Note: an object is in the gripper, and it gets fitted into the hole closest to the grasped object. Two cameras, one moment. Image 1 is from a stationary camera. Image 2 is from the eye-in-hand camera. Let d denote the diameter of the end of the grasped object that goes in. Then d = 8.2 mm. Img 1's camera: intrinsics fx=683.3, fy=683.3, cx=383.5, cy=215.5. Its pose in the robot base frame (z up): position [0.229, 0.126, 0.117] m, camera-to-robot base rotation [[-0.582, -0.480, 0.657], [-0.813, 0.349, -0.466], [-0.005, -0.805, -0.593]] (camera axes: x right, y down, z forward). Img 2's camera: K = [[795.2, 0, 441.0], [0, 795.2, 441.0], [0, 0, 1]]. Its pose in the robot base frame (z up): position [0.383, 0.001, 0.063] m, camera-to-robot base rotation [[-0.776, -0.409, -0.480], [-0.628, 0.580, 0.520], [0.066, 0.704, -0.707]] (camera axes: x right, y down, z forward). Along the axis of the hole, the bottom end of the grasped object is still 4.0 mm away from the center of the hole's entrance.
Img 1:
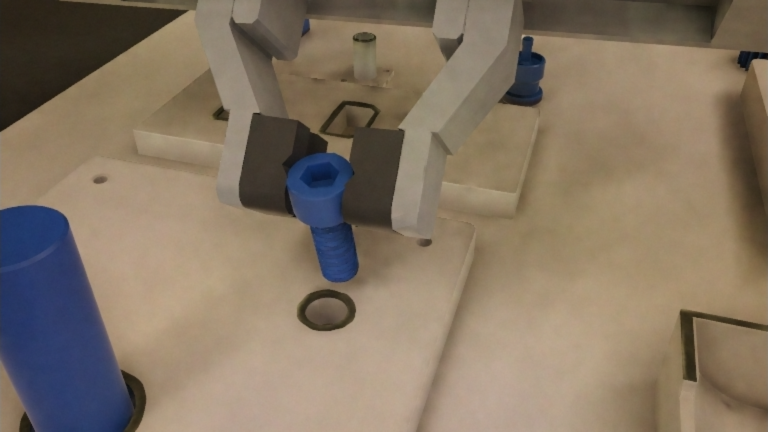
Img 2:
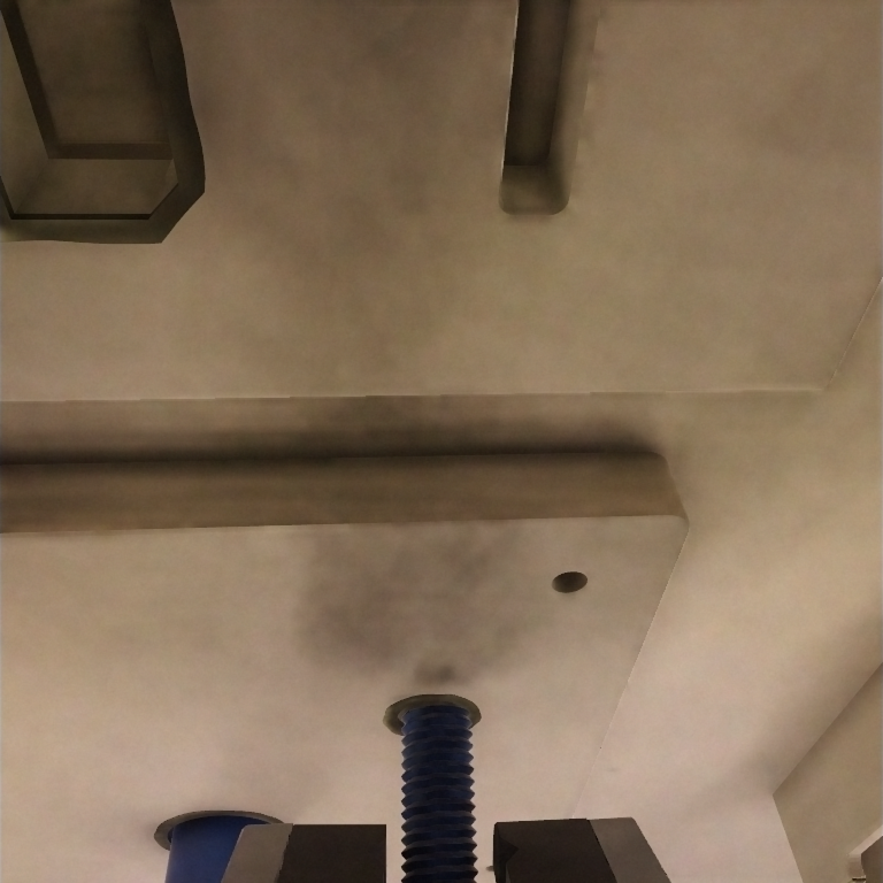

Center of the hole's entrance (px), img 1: (326, 309)
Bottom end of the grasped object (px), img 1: (340, 269)
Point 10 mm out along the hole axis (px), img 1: (323, 273)
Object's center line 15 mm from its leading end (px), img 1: (330, 222)
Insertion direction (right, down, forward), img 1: [0.01, 0.81, 0.59]
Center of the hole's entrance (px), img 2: (431, 717)
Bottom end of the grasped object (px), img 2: (436, 715)
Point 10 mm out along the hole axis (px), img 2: (436, 796)
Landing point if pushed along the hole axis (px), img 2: (434, 683)
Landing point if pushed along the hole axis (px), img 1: (341, 283)
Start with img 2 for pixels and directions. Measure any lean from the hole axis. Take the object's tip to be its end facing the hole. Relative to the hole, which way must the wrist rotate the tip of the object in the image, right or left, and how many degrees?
Left, 2 degrees
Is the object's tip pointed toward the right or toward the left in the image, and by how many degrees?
Toward the right, 2°
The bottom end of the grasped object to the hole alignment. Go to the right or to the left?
Left
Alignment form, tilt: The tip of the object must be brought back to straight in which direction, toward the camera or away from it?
The tip must be brought back 11° away from the camera.
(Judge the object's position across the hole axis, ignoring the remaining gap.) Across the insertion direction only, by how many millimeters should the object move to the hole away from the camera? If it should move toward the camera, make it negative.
+8.7 mm
